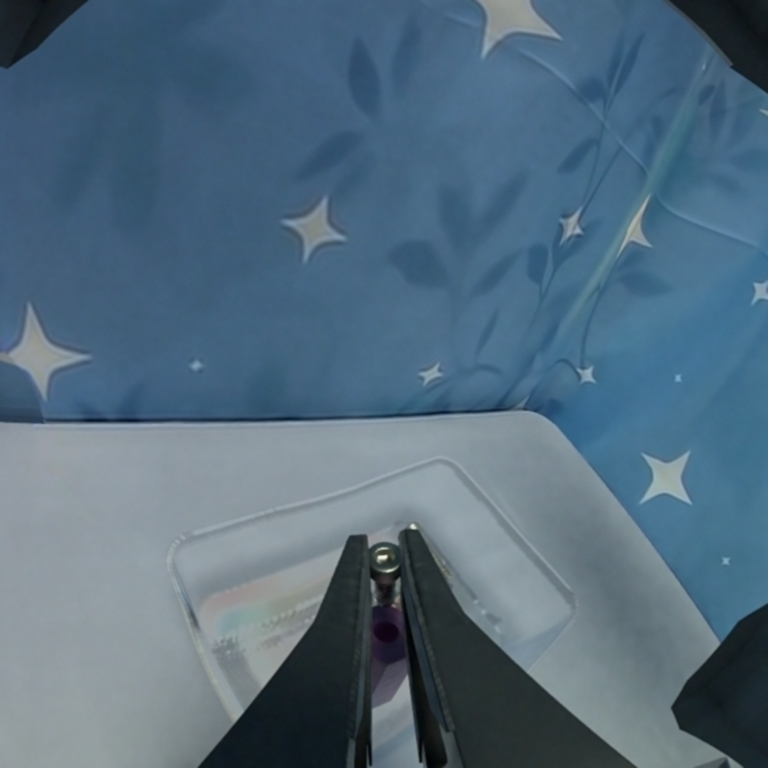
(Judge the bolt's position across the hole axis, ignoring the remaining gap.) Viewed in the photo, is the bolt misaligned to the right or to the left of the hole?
Left

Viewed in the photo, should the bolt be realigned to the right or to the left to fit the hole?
Right

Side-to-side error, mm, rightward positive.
-3.9 mm

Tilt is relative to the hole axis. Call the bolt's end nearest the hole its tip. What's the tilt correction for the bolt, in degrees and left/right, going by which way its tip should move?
8° left

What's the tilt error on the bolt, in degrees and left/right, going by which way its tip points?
8° right

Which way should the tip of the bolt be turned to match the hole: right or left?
Left

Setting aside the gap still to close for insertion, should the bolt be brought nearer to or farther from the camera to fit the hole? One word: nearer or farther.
nearer

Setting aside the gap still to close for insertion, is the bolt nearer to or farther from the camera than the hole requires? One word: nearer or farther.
farther

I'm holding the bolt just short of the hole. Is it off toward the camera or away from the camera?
It's off away from the camera.

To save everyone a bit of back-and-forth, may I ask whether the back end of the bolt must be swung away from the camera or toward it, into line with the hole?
Away

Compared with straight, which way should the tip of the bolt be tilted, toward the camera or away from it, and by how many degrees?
Toward the camera, 17°
